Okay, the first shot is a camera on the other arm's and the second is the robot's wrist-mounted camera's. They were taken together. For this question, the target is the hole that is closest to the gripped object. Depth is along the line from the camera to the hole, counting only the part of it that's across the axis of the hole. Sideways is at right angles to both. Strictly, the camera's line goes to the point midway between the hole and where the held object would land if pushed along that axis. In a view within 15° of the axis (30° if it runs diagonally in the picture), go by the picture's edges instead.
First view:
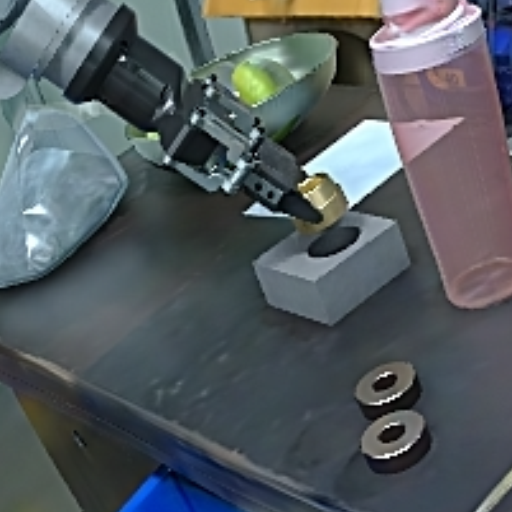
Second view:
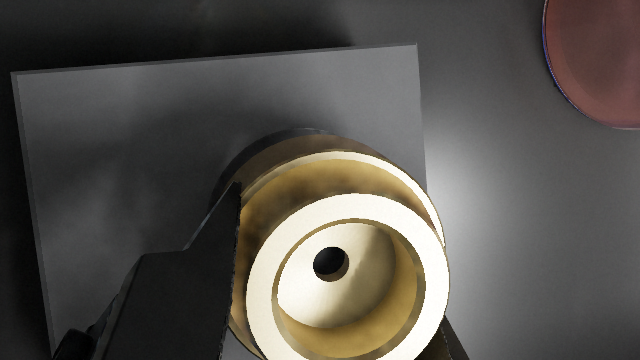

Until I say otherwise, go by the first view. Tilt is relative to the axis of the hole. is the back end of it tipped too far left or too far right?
left
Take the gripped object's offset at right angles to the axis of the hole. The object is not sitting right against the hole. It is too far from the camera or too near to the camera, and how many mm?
Too far from the camera, by 2.7 mm.
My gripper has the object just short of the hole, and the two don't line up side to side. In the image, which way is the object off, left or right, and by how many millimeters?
Left, 0.8 mm
